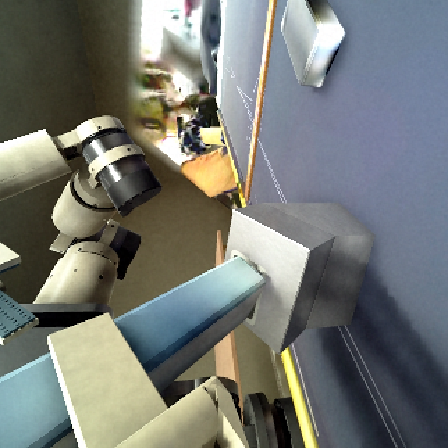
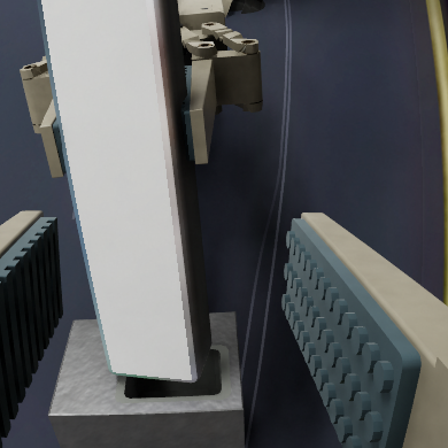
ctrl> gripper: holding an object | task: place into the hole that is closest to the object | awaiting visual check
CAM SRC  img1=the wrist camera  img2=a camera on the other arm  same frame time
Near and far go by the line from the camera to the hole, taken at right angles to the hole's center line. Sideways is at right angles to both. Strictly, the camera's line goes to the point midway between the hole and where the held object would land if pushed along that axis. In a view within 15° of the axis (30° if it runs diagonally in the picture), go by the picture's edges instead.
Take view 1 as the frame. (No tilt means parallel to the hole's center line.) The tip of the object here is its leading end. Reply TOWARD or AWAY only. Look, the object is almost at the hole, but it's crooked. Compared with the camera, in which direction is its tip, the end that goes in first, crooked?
AWAY

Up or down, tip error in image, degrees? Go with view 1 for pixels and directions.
Up 3°

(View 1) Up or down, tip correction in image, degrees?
Down 3°

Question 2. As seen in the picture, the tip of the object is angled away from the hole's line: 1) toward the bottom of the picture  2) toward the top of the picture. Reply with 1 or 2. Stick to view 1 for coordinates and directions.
2

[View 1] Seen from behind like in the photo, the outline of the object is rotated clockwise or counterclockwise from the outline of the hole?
clockwise

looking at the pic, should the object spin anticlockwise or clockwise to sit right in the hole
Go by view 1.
anticlockwise

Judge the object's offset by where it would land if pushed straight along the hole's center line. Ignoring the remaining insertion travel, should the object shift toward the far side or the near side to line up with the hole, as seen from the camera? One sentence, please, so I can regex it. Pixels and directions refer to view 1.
It should shift toward the far side.

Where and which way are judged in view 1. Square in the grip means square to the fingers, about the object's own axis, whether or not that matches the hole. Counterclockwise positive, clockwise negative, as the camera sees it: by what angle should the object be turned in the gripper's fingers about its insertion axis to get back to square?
12°

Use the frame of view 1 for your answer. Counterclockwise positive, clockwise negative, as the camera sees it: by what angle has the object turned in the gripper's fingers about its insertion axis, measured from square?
-12°
